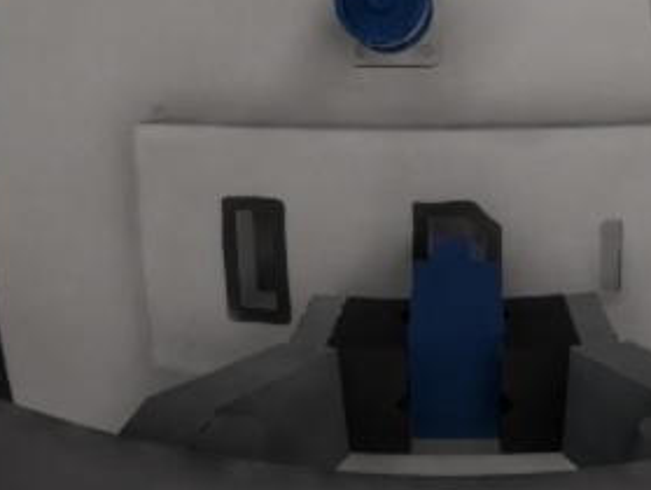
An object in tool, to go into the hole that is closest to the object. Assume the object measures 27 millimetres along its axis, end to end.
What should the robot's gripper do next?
Swing the object's rear end 18.8 degrees nearer to the camera, pivoting on its leading end. Then push it straight in.
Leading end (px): (456, 276)
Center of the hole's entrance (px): (457, 267)
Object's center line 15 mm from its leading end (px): (456, 335)
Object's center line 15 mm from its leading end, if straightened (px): (456, 307)
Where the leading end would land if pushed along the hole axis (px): (455, 267)
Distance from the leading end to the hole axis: 0.2 mm
